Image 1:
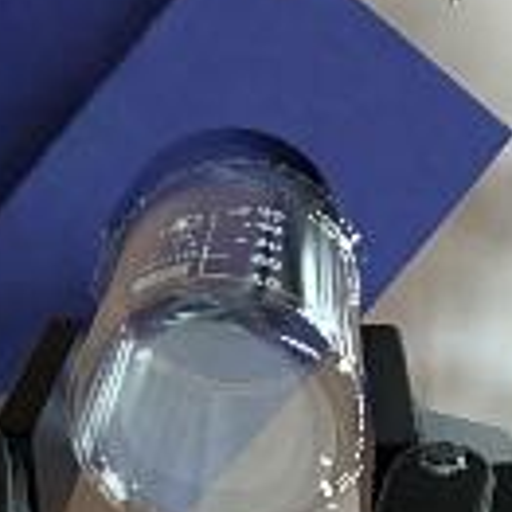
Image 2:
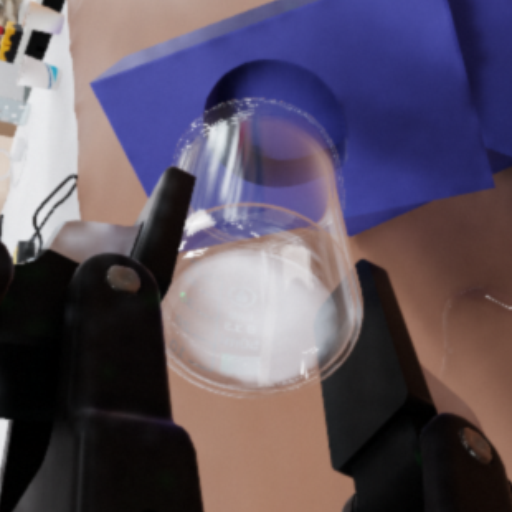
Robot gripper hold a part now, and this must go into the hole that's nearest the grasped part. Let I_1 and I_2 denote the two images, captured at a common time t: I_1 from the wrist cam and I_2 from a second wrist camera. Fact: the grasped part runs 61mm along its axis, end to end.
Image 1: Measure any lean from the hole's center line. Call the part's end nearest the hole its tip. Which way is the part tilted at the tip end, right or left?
Right

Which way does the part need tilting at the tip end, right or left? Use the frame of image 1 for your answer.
Left

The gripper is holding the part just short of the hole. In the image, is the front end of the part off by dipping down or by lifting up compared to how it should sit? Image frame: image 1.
up

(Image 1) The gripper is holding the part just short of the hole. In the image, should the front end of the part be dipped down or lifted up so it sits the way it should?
down
